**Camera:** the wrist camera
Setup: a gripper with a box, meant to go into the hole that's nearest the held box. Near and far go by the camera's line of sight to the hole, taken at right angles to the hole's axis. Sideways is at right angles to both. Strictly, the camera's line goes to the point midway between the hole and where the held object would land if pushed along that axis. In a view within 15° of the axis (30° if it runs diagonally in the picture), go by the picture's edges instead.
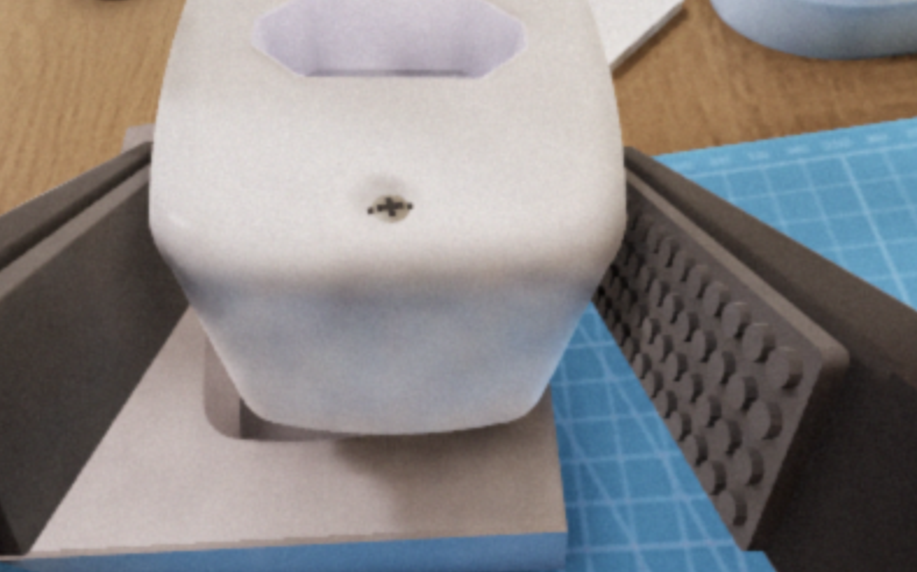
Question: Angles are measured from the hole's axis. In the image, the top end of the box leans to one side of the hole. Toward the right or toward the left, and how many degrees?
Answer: Toward the right, 12°

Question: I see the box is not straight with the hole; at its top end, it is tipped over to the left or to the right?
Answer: It is tipped to the right.

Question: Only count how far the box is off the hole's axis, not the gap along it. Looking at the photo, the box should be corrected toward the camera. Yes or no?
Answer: No

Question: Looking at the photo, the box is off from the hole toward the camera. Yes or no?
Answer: Yes

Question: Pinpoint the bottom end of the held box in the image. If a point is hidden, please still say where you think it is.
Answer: [392, 256]

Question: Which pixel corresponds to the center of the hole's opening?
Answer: [340, 271]

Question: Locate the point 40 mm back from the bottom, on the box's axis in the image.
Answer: [391, 80]

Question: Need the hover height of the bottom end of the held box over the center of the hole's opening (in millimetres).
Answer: 11.0 mm

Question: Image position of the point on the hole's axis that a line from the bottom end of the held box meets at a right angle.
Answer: [325, 240]

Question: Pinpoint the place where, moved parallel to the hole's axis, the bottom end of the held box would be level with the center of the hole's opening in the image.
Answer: [403, 288]
